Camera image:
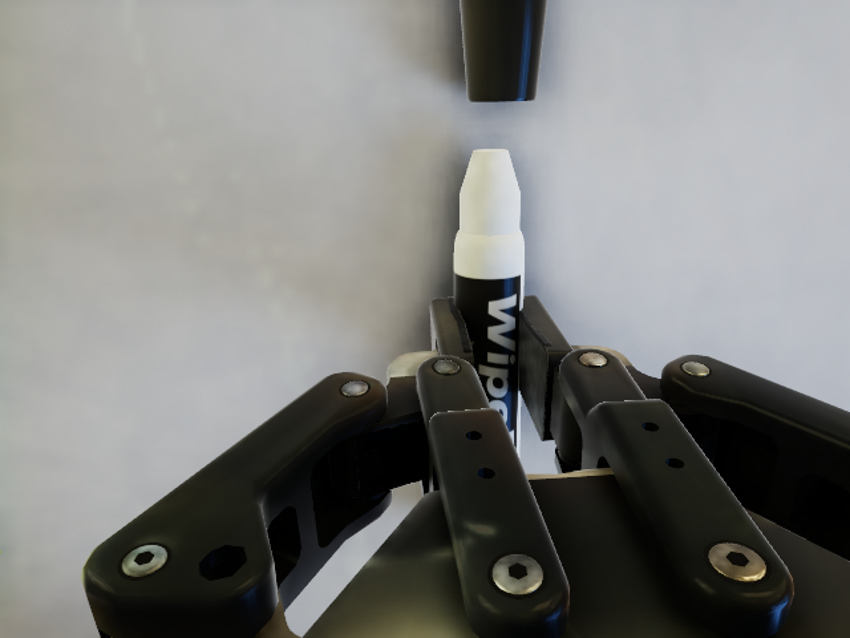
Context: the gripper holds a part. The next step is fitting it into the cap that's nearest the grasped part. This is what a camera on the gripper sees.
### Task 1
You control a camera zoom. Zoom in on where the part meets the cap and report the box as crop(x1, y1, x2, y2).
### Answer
crop(340, 0, 690, 350)
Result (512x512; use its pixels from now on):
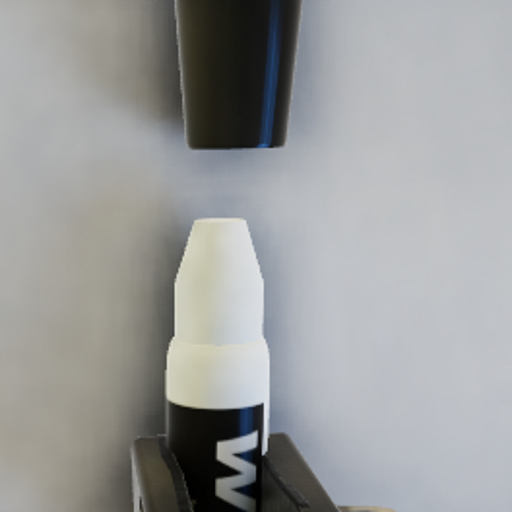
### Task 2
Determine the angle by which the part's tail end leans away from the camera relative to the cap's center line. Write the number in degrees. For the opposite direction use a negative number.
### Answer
-2
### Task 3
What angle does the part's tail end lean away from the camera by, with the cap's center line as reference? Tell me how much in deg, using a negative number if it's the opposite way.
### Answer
-2
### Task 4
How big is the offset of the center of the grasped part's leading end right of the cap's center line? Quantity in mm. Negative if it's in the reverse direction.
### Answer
-2.3
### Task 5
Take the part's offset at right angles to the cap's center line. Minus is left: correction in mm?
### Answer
2.3 mm
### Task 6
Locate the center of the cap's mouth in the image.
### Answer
(236, 145)
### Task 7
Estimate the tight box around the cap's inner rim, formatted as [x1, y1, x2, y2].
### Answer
[188, 143, 284, 147]
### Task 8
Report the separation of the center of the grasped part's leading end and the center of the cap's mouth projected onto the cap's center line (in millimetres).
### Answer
11.2
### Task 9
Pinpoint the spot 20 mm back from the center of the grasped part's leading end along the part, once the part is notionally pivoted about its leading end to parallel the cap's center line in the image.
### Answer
(218, 344)
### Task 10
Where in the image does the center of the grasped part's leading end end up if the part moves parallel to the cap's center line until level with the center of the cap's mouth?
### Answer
(221, 145)
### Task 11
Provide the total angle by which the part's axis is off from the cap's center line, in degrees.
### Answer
2
